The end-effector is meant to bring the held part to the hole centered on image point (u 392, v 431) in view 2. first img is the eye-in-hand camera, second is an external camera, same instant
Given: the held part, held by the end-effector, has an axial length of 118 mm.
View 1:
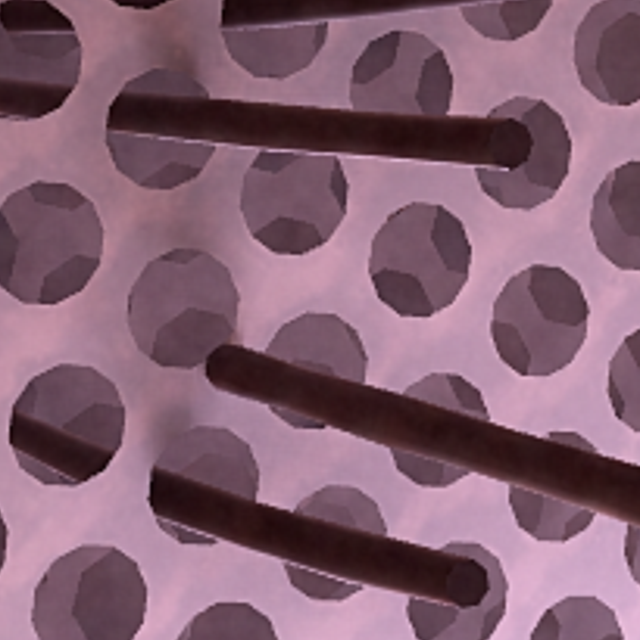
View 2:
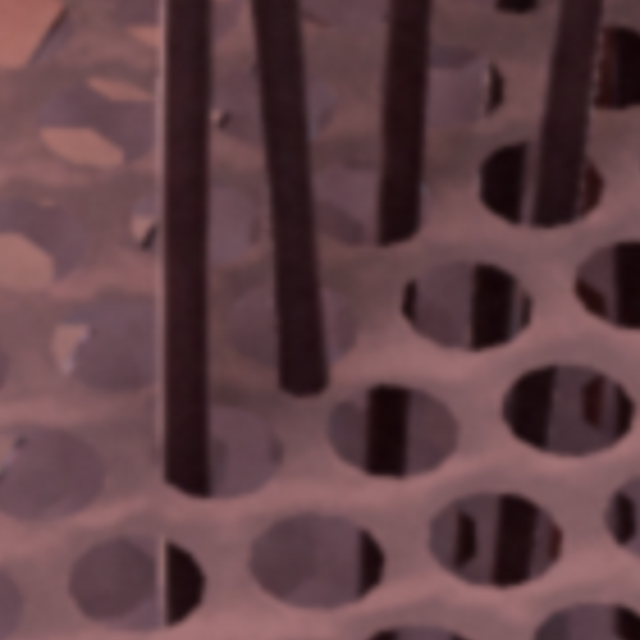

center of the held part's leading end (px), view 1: (227, 367)
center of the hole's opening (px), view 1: (314, 371)
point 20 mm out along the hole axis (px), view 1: (461, 412)
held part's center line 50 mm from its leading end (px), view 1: (542, 462)
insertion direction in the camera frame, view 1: [-0.50, -0.02, 0.87]
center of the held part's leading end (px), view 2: (304, 380)
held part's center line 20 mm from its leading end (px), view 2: (285, 116)
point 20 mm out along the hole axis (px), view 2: (404, 186)
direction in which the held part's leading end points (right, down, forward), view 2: [0.03, 0.79, 0.61]
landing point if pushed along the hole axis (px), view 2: (304, 384)
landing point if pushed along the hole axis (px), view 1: (225, 366)
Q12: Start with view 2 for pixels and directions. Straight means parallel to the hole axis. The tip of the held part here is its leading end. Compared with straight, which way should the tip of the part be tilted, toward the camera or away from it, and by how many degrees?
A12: Away from the camera, 5°
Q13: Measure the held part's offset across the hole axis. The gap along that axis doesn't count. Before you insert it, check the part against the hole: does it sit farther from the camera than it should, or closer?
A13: Farther
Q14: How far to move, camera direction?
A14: 3.7 mm toward the camera.
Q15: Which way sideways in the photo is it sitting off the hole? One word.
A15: left
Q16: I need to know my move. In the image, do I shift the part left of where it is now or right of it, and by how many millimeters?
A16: Right of it, 5.5 mm
